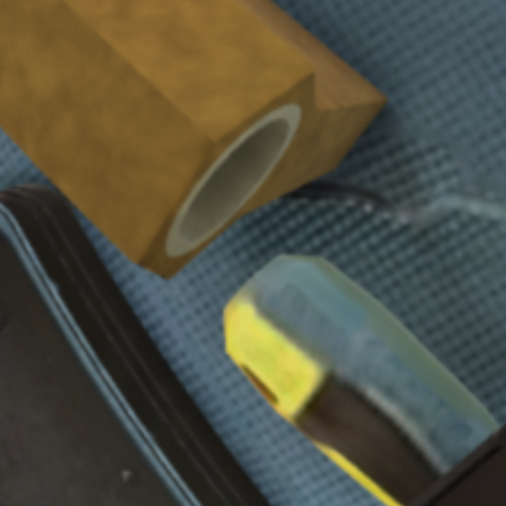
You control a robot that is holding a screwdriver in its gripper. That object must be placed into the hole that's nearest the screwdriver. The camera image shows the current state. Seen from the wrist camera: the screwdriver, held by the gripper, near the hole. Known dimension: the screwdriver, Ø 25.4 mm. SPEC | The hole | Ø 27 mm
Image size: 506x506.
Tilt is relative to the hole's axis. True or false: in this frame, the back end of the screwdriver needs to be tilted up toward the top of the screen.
True
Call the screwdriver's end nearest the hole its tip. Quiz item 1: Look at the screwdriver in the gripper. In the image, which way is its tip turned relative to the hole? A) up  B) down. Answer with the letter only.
A
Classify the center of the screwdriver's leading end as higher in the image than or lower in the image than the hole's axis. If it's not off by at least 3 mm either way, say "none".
Lower
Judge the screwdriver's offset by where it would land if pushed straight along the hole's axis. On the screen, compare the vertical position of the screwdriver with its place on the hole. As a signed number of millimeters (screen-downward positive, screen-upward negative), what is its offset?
+10.6 mm
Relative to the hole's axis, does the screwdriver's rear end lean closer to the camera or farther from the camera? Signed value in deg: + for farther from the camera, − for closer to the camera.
1
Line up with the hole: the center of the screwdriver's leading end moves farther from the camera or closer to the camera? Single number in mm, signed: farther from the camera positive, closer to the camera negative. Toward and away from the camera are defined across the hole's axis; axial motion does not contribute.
-4.1
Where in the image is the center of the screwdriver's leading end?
(248, 279)
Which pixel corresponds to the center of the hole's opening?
(234, 181)
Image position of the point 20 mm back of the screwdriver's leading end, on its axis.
(335, 364)
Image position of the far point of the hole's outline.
(246, 196)
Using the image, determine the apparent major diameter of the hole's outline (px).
163
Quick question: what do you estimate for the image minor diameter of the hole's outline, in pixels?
41
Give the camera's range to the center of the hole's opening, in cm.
12.4 cm
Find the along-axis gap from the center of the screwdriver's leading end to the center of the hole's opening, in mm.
11.7
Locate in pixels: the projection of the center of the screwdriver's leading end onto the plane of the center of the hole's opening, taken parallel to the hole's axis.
(197, 233)
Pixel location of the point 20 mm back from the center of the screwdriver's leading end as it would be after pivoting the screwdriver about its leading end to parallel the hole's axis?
(340, 358)
